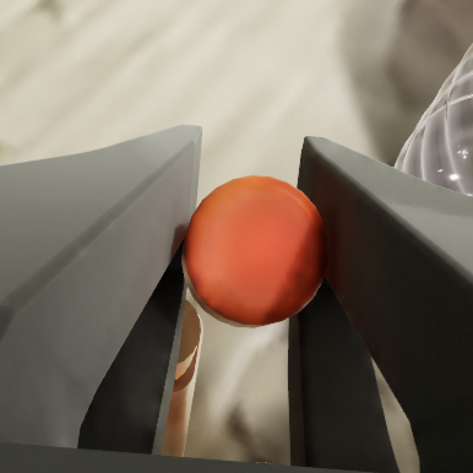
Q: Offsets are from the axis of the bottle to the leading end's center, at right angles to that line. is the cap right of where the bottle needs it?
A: yes

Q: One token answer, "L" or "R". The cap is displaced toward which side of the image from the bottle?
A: R

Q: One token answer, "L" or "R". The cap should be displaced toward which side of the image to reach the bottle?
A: L

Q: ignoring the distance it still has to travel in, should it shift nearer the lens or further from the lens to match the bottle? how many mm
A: further from the lens, 1.6 mm

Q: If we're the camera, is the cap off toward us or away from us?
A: toward us

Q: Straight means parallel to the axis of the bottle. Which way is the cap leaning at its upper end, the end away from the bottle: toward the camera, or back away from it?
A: Toward the camera
